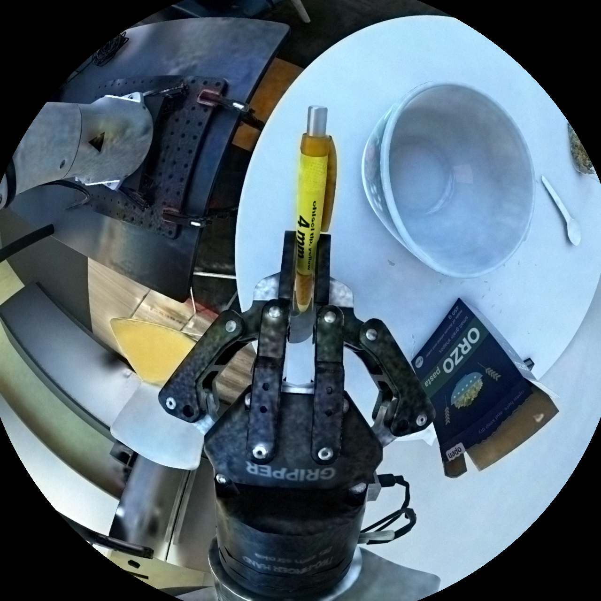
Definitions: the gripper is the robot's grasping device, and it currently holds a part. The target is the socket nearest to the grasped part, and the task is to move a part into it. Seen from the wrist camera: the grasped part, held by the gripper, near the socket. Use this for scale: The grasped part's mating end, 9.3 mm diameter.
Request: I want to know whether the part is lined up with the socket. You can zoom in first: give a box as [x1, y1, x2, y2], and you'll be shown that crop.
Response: [270, 250, 370, 350]
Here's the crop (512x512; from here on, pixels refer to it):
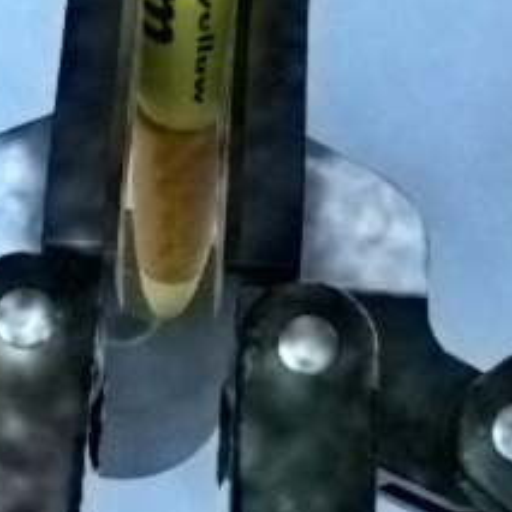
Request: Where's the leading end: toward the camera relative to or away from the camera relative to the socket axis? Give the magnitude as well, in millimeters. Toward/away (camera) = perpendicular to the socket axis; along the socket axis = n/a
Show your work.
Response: Leading end at [167, 305], socket at [120, 306]
Gap along the axis ≈ 1.4 mm
Pushed straight in, it lands at [167, 309]
Its miss has a component of 2.6 px toward the camera
Scale that way ≈ 5.72 px/mm
Offset = 2.6 / 5.72 = 0.5 mm
So: 0.5 mm toward
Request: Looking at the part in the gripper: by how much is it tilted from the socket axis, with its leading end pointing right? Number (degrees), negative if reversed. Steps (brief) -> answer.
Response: Leading end at [167, 305]
50 mm back along its center line: [182, 94]
If it were straight, that would be at [175, 94]
The difference has a component of 6.4 px right
At about 8.68 px/mm, that's 6.4 / 8.68 = 0.7 mm
Its tail end leans asin(0.7 / 50) = 1° that way, so its leading end points left
So: -1
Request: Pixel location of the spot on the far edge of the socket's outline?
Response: [120, 273]
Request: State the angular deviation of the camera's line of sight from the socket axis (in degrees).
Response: 29
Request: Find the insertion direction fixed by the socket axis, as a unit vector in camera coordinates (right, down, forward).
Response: [-0.01, 0.52, 0.86]
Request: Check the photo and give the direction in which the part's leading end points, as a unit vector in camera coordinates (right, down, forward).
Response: [-0.03, 0.52, 0.85]
